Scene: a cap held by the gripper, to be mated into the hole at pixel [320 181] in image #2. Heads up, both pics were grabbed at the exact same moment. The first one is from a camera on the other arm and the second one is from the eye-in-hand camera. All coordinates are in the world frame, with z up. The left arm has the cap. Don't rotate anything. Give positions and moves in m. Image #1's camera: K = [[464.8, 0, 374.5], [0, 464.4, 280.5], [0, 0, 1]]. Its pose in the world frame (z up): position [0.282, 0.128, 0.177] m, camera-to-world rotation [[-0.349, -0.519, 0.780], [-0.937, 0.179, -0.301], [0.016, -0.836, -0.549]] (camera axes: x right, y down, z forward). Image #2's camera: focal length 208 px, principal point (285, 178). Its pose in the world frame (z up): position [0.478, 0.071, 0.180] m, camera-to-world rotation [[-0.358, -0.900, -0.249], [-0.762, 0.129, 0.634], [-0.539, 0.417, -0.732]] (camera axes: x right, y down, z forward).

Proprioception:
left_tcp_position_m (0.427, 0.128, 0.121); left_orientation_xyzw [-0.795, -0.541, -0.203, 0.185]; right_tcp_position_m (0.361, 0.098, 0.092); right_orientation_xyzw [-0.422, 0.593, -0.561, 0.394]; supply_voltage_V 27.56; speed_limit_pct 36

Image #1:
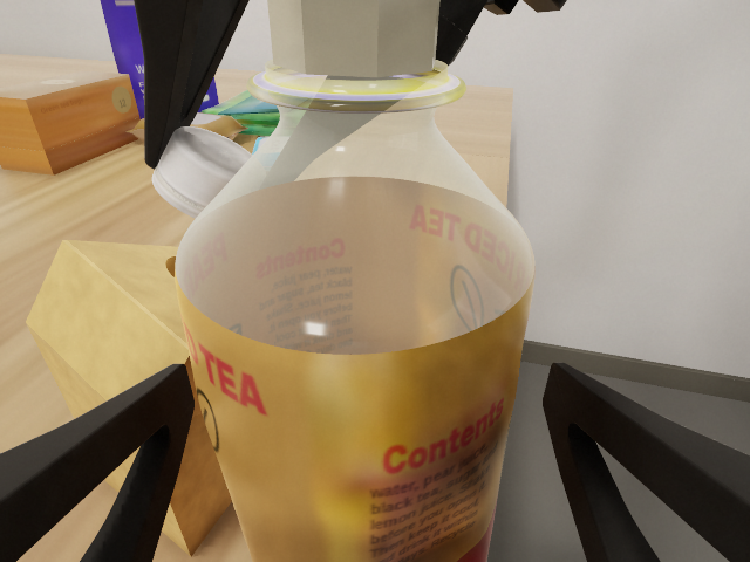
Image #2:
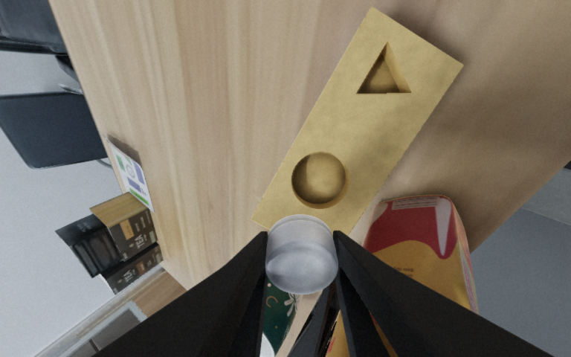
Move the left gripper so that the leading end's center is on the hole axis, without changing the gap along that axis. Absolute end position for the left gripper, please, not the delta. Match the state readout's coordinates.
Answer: (0.443, 0.113, 0.108)
